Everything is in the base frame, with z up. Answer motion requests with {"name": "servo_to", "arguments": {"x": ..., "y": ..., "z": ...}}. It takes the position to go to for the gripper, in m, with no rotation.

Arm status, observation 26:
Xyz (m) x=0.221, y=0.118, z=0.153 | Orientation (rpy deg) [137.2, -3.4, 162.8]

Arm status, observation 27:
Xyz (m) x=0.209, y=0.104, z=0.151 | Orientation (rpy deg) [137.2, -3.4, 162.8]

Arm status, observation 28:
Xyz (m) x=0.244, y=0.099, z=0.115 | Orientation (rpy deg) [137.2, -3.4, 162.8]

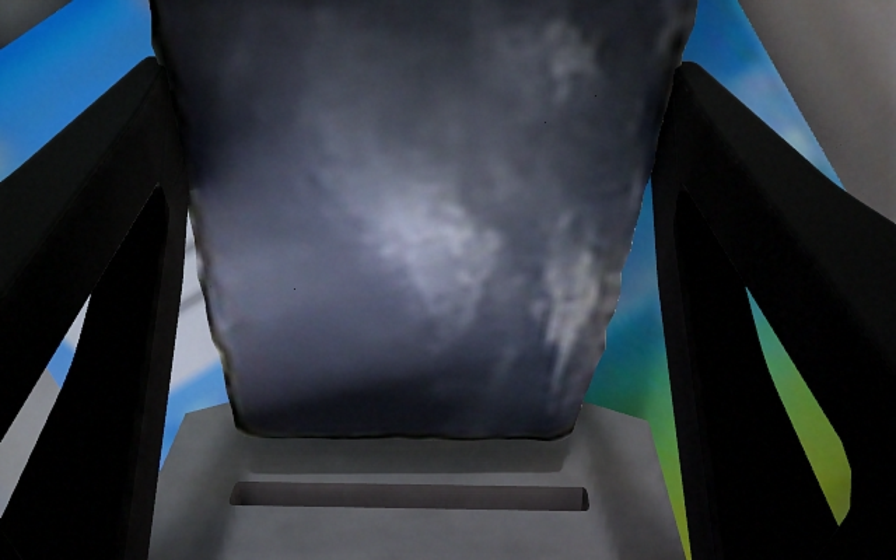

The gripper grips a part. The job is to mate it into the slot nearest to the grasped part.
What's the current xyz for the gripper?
x=0.244, y=0.099, z=0.115

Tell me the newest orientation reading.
[137.2, -3.4, 162.8]

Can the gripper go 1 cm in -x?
{"name": "servo_to", "arguments": {"x": 0.234, "y": 0.099, "z": 0.115}}

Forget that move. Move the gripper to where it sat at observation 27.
{"name": "servo_to", "arguments": {"x": 0.209, "y": 0.104, "z": 0.151}}
